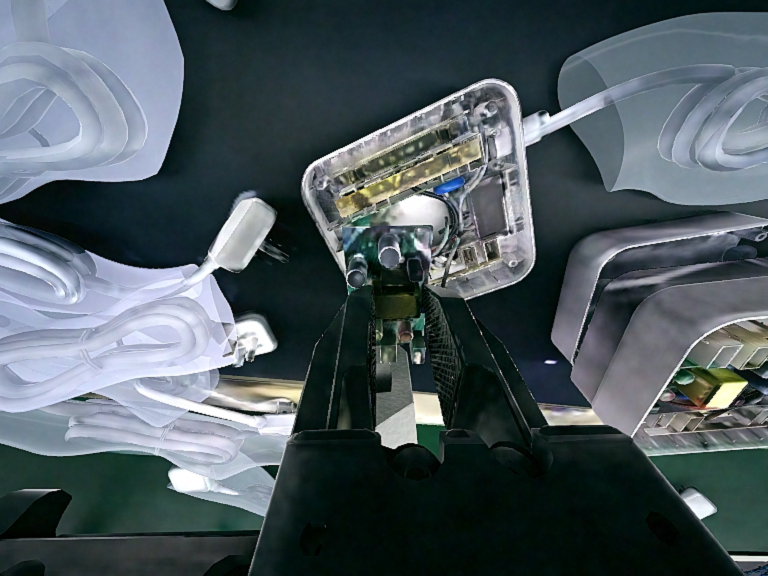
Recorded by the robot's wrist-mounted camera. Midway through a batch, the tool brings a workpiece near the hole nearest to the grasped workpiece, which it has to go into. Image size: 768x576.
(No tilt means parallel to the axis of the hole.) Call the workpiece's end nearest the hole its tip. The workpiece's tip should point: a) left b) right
b
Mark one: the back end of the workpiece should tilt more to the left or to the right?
left
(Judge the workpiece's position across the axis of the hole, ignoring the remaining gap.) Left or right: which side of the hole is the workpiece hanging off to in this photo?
right
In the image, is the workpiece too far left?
No
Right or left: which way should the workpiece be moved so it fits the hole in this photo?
left
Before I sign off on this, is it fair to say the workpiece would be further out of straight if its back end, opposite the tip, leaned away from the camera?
No
